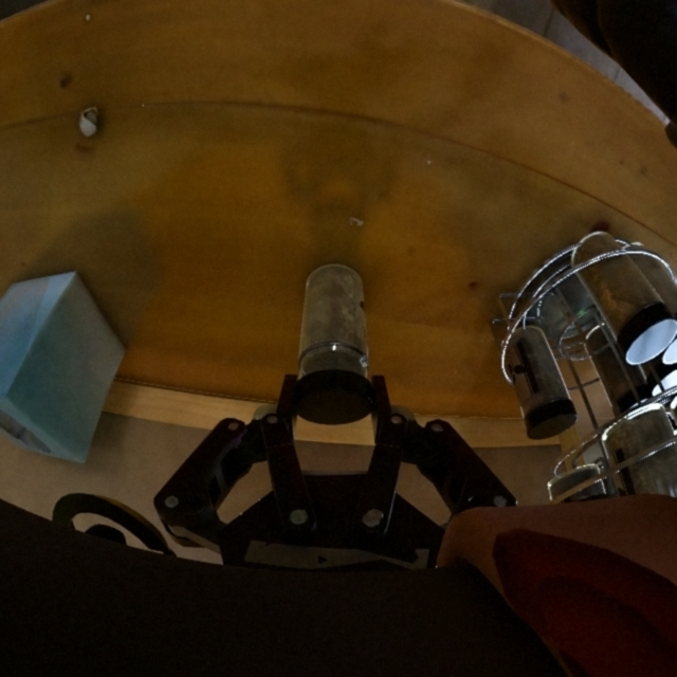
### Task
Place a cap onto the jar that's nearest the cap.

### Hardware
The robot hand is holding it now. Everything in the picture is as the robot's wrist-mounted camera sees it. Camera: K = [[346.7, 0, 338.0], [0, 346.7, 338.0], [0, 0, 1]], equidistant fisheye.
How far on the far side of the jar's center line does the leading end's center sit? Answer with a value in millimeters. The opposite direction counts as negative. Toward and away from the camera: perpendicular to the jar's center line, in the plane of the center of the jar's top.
-2
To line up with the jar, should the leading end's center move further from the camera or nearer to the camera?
further
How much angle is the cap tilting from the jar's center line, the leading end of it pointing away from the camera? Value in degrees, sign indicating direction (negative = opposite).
-4
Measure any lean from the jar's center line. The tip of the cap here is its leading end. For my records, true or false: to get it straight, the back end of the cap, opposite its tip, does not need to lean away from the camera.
True
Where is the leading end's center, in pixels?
(333, 390)
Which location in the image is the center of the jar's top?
(333, 381)
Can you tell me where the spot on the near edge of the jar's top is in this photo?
(333, 360)
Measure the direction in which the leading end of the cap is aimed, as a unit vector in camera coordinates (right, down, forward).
[-0.02, -0.79, 0.61]
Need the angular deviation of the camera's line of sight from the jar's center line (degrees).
56
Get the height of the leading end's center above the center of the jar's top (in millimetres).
8
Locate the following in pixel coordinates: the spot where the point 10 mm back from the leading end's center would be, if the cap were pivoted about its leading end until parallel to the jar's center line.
(332, 405)
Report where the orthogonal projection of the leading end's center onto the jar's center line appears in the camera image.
(333, 392)
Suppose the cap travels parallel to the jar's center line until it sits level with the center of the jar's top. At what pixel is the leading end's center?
(333, 379)
